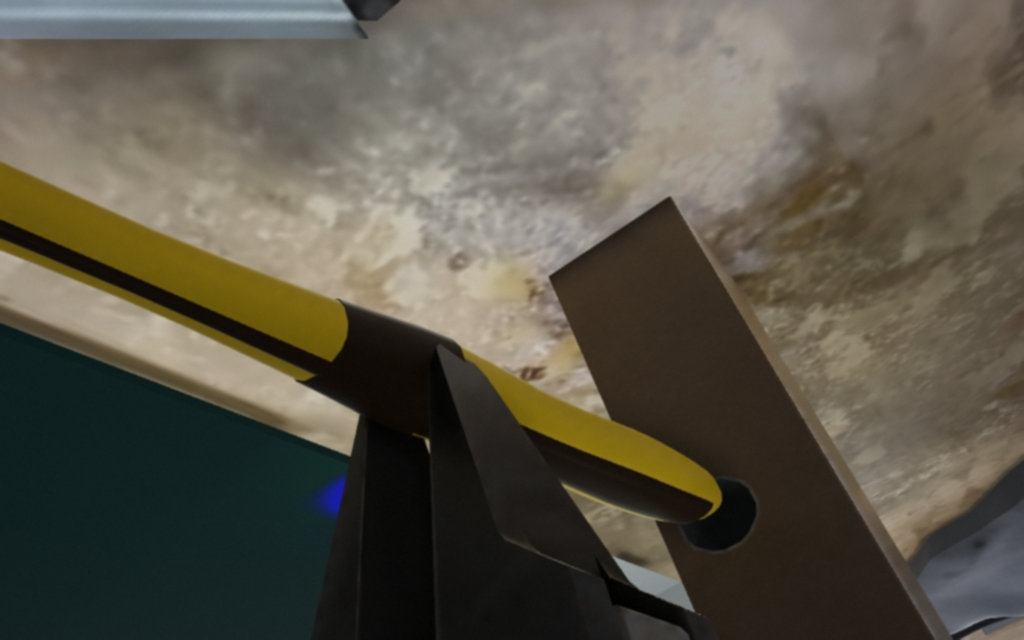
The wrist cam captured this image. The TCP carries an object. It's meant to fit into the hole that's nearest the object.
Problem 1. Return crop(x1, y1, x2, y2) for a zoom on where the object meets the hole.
crop(580, 360, 810, 590)
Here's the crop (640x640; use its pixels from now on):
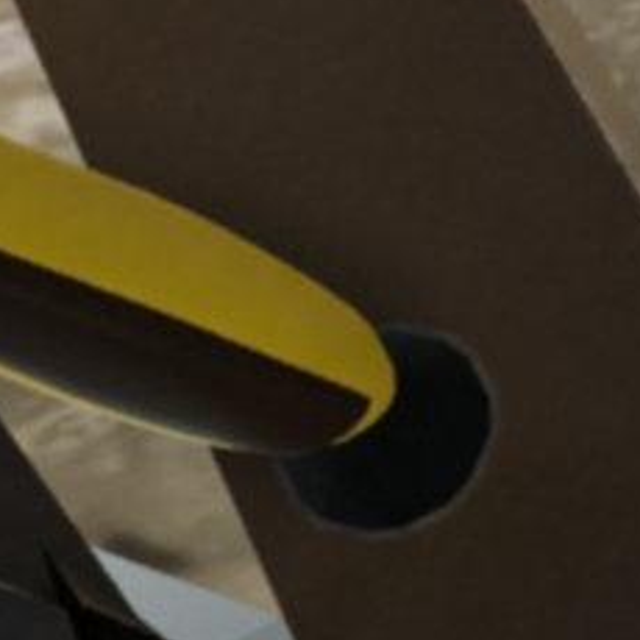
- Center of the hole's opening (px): [383, 429]
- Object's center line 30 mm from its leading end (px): [68, 281]
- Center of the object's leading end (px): [356, 403]
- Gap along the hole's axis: 5.4 mm
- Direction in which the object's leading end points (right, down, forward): [0.62, 0.34, 0.70]

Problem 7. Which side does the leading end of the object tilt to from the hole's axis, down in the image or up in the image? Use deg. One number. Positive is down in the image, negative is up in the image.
-1.5

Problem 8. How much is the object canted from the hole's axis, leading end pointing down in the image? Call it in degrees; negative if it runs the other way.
-1.5
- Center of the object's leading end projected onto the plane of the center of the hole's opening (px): [388, 425]
